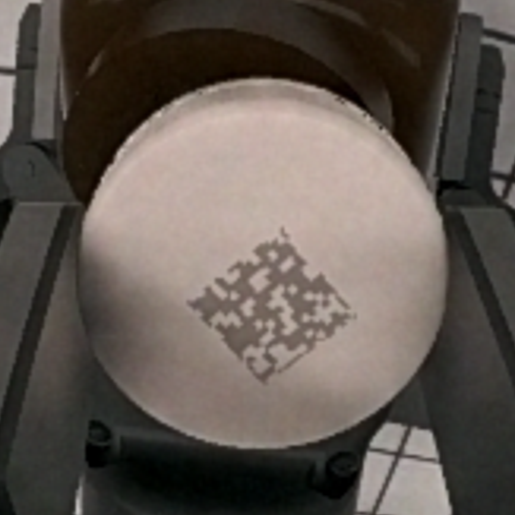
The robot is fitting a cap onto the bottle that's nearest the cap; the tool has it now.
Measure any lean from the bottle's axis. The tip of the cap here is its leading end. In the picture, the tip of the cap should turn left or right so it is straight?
right
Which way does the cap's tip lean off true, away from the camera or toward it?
Away
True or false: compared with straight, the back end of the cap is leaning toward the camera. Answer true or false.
true
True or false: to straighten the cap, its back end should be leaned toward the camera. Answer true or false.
false
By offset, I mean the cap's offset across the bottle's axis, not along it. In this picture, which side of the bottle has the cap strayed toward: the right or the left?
It has strayed toward the right.
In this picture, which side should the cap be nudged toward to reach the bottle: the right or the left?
It should be nudged toward the left.
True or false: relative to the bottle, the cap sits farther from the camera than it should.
False
